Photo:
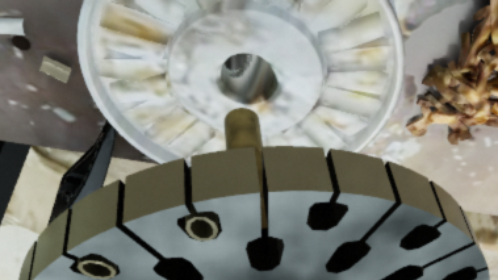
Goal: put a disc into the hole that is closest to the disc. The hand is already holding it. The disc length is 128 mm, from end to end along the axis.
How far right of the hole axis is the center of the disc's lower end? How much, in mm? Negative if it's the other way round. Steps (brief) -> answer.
Leading end at (241, 121), hole at (246, 79)
Gap along the axis ≈ 33.4 mm
Pushed straight in, it lands at (245, 65)
Its miss has a component of 2.5 px left
Scale that way ≈ 2.44 px/mm
Offset = 2.5 / 2.44 = 1.0 mm
Answer: -1.0
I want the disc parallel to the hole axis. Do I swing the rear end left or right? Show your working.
Leading end at (241, 121)
50 mm back along its center line: (253, 227)
If it were straight, that would be at (234, 228)
The difference has a component of 18.9 px right
At about 3.16 px/mm, that's 18.9 / 3.16 = 6.0 mm
Its rear end leans asin(6.0 / 50) = 7° that way, so its leading end points left
Answer: Left
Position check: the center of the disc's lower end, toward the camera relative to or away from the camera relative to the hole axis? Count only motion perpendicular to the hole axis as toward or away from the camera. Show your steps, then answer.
Leading end at (241, 121), hole at (246, 79)
Gap along the axis ≈ 33.4 mm
Pushed straight in, it lands at (245, 65)
Its miss has a component of 14.1 px toward the camera
Scale that way ≈ 2.0 px/mm
Offset = 14.1 / 2.0 = 7.0 mm
Answer: Toward
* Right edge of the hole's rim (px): (276, 83)
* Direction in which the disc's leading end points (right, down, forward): [-0.16, -0.80, 0.58]
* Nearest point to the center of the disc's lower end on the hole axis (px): (243, 135)
